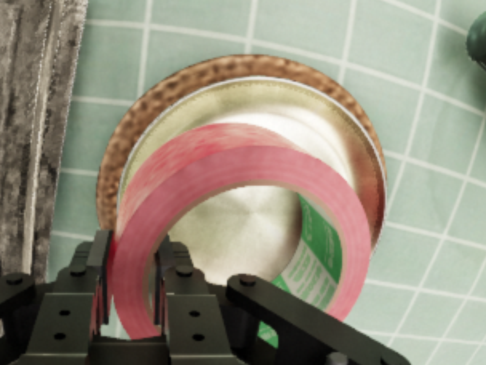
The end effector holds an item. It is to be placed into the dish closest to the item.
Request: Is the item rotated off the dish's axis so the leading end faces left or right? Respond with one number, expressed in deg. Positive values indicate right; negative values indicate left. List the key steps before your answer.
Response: Leading end at (226, 232)
30 mm back along its center line: (242, 266)
If it were straight, that would be at (231, 267)
The difference has a component of 11.3 px right
At about 2.52 px/mm, that's 11.3 / 2.52 = 4.5 mm
Its tail end leans asin(4.5 / 30) = 9° that way, so its leading end points left
So: -9
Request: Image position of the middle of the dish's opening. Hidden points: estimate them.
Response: (258, 222)
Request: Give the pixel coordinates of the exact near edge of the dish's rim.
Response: (226, 85)
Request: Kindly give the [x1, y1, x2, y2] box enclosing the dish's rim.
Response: [122, 83, 383, 327]
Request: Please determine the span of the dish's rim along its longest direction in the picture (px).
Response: 263
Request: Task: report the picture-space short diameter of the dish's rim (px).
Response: 242
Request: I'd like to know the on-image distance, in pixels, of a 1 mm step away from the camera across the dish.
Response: 1.8
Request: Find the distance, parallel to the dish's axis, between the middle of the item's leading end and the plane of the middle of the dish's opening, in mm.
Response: 10.6 mm
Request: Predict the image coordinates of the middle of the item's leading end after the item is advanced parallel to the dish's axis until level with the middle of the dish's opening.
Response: (225, 222)
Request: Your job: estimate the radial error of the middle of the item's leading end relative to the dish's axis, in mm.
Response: 16.0
